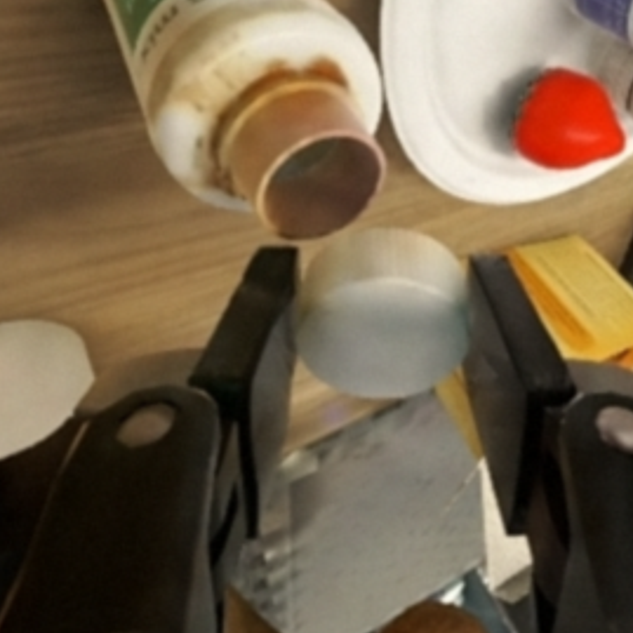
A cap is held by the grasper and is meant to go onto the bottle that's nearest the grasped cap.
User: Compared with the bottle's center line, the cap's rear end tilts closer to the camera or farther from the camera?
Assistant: Closer
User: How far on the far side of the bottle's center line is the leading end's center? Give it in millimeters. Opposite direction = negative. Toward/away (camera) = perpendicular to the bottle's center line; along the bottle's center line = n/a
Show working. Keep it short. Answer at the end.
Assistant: Leading end at (384, 289), bottle at (324, 189)
Gap along the axis ≈ 11.5 mm
Pushed straight on, it lands at (354, 243)
Its miss has a component of 60.9 px farther from the camera
Scale that way ≈ 3.83 px/mm
Offset = 60.9 / 3.83 = 15.9 mm
Answer: 15.9
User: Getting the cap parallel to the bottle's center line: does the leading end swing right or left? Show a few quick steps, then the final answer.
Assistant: Leading end at (384, 289)
10 mm back along its center line: (384, 337)
If it were straight, that would be at (414, 336)
The difference has a component of 25.9 px left
At about 6.67 px/mm, that's 25.9 / 6.67 = 3.9 mm
Its rear end leans asin(3.9 / 10) = 23° that way, so its leading end points right
Answer: Left
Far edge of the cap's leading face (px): (407, 340)
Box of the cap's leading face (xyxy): [302, 225, 465, 343]
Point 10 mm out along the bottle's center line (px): (351, 230)
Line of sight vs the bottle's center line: 46 degrees
